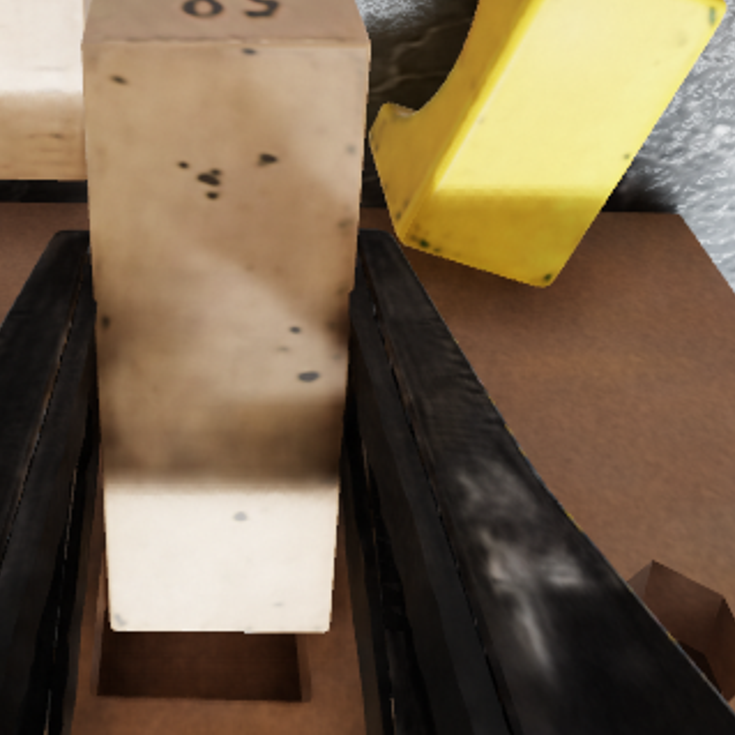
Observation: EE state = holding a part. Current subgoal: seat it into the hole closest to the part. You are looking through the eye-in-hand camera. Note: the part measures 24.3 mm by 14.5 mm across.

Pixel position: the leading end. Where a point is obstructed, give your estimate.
(217, 564)
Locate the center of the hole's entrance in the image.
(200, 620)
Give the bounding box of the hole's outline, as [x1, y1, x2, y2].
[88, 548, 312, 702]
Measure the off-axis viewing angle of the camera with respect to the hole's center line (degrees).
30°
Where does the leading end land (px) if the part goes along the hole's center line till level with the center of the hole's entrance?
(215, 630)
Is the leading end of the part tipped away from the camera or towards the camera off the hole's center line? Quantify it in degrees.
0°
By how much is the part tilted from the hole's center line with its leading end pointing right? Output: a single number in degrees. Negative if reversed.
1
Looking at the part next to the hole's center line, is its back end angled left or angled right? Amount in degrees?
Left, 1°
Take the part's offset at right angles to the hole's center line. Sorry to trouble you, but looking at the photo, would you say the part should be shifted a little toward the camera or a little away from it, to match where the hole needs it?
away
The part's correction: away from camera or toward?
Away from the camera.
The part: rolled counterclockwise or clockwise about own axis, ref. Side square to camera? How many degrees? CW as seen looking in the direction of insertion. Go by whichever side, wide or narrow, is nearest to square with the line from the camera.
Counterclockwise, 2°
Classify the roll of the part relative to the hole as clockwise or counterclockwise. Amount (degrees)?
Counterclockwise, 1°
